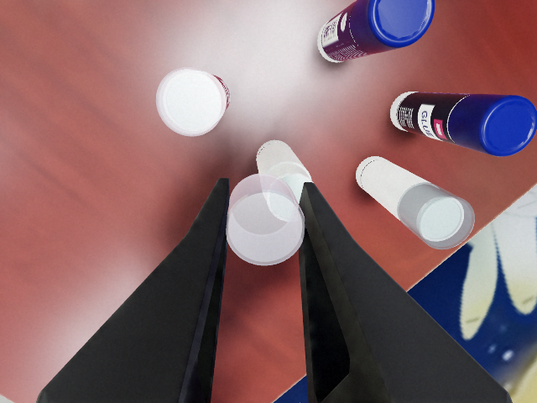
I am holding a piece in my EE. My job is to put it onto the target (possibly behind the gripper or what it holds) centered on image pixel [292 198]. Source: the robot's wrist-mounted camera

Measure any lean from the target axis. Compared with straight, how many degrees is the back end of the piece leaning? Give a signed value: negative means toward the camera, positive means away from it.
-2°
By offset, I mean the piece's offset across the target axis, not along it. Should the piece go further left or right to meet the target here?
right
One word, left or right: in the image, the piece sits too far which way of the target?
left
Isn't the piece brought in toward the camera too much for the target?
Yes
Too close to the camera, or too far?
Too close.
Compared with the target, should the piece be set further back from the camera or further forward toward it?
Further back
